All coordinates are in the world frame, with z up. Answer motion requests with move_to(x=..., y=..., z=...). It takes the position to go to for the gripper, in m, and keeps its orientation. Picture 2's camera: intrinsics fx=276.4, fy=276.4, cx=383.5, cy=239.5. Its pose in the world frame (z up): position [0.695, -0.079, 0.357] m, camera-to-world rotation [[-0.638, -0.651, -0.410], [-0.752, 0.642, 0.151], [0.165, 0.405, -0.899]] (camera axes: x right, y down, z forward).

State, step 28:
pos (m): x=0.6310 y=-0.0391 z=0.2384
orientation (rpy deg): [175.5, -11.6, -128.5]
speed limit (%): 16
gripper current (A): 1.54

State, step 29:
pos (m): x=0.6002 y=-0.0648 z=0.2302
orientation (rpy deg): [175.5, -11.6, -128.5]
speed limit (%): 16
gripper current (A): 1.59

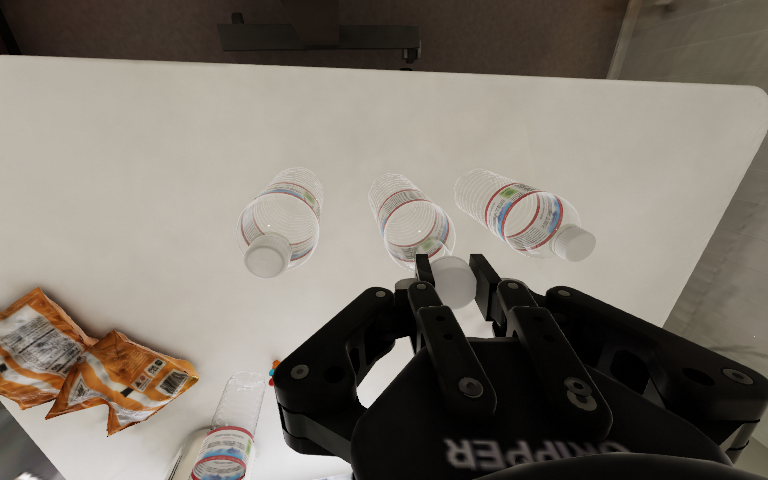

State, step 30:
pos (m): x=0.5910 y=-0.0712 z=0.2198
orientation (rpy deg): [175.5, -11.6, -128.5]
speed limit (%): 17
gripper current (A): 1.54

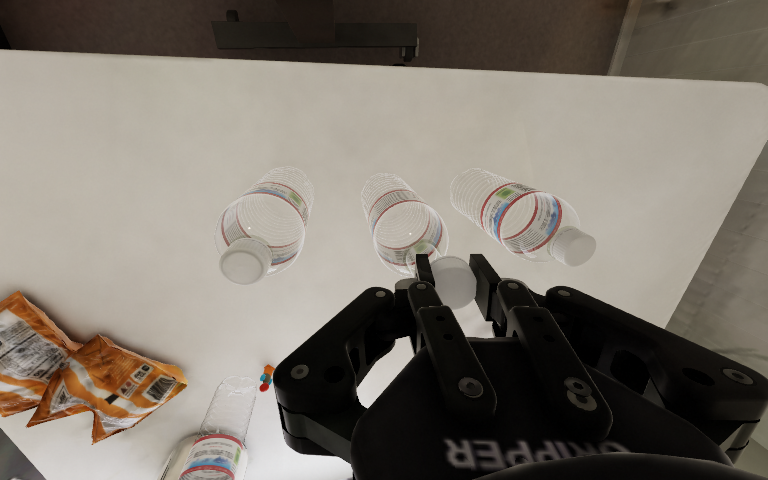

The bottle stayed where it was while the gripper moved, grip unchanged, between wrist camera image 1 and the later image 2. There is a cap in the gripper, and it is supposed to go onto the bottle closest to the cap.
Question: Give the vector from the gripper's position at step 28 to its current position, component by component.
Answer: x=-0.0400 y=-0.0321 z=-0.0186
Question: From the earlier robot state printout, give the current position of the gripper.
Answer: x=0.5910 y=-0.0712 z=0.2198
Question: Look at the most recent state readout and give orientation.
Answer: [175.5, -11.6, -128.5]
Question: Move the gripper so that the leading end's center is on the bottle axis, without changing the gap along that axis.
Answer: move_to(x=0.5853, y=-0.0632, z=0.2198)
